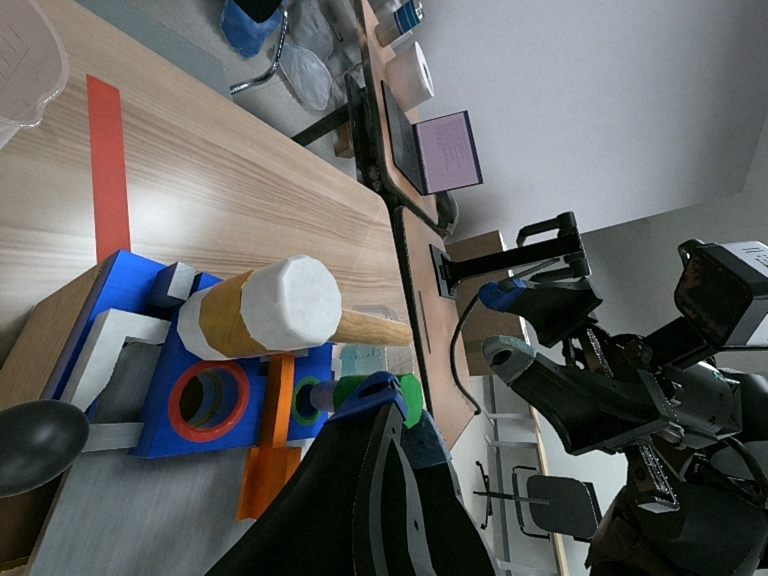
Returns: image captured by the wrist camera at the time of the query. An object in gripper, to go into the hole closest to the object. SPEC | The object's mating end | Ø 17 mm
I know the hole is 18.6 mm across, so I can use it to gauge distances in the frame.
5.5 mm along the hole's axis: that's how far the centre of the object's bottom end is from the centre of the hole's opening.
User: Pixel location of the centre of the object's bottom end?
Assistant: (319, 395)

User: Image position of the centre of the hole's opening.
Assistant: (308, 400)

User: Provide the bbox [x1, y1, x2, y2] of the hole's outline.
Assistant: [296, 382, 320, 418]

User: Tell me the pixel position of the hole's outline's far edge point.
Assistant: (320, 399)

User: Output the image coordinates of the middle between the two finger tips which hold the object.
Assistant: (395, 380)

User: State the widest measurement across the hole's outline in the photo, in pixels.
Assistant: 37 px

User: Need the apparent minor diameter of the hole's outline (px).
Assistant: 24 px

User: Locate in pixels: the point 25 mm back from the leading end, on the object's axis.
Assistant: (350, 396)

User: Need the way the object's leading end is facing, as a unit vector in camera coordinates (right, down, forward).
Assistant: [-0.79, 0.20, 0.58]

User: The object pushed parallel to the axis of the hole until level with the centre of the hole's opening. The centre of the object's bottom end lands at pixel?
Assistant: (312, 395)

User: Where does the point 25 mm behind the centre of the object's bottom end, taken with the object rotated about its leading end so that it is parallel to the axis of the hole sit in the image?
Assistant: (354, 393)

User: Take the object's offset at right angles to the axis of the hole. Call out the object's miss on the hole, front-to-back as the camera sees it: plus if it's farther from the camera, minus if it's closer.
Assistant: +2.9 mm

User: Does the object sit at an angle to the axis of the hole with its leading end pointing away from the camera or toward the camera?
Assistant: away

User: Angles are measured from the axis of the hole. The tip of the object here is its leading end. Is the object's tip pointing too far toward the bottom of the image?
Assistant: No

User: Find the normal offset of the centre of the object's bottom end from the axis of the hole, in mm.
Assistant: 3.8 mm
